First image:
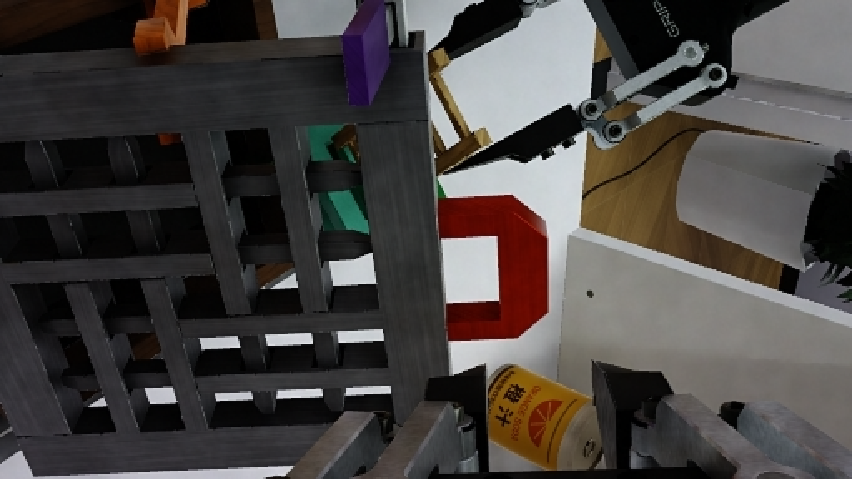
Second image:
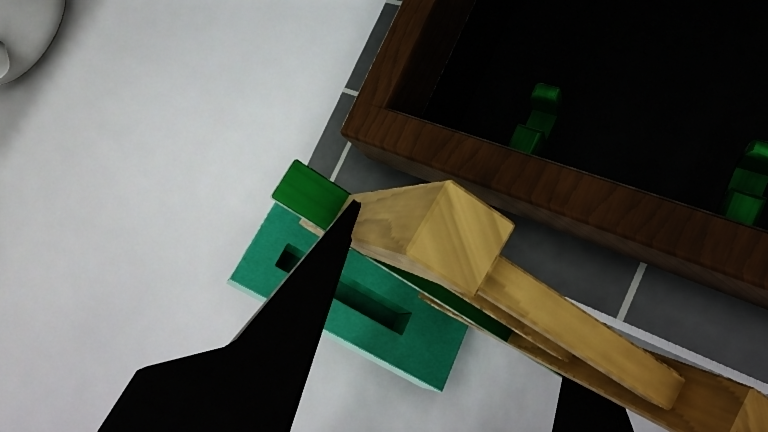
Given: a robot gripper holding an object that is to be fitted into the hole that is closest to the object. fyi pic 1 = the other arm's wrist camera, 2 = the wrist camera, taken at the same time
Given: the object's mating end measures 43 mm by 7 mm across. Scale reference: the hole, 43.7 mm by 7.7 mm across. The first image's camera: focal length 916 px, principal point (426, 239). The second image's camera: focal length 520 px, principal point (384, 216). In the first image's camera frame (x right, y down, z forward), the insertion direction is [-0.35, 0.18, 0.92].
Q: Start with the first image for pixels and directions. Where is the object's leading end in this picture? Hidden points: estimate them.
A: (357, 175)
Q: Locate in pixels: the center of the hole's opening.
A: (351, 178)
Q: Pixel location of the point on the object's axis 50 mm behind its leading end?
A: (410, 135)
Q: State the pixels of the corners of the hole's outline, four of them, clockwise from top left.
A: (324, 143), (337, 137), (378, 213), (365, 220)
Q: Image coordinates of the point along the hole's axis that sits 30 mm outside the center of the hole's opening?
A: (369, 163)
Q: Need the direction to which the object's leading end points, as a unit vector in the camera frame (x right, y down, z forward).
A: [-0.53, 0.29, 0.80]
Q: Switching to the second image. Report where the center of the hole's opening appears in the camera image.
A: (346, 290)
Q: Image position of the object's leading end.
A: (378, 256)
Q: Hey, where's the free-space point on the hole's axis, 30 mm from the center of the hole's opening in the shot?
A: (381, 281)
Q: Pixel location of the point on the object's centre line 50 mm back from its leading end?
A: (452, 283)
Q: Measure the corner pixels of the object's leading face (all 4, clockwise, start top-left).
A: (313, 199), (451, 286), (438, 309), (298, 223)
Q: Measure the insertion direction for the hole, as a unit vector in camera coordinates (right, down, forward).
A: [-0.35, 0.20, 0.92]
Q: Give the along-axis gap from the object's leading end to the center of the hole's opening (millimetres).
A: 25.4 mm
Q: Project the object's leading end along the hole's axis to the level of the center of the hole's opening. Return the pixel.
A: (349, 267)
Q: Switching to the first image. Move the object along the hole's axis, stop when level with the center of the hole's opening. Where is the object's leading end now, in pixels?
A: (342, 188)
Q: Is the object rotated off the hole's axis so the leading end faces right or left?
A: left
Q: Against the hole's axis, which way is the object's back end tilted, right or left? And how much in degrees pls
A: right, 11 degrees
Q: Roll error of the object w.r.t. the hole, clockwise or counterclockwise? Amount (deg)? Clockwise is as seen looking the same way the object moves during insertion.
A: clockwise, 1 degree
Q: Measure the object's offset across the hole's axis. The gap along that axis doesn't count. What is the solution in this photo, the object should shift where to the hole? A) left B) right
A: B
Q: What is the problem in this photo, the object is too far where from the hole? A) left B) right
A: A
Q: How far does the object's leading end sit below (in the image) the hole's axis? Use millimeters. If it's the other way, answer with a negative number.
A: 5.3
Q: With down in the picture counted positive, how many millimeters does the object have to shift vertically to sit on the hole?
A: -5.3 mm
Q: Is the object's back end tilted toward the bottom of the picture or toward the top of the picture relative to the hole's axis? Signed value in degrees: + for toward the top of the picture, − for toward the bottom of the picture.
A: 8
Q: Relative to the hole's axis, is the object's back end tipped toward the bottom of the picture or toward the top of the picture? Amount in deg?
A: up, 8 degrees
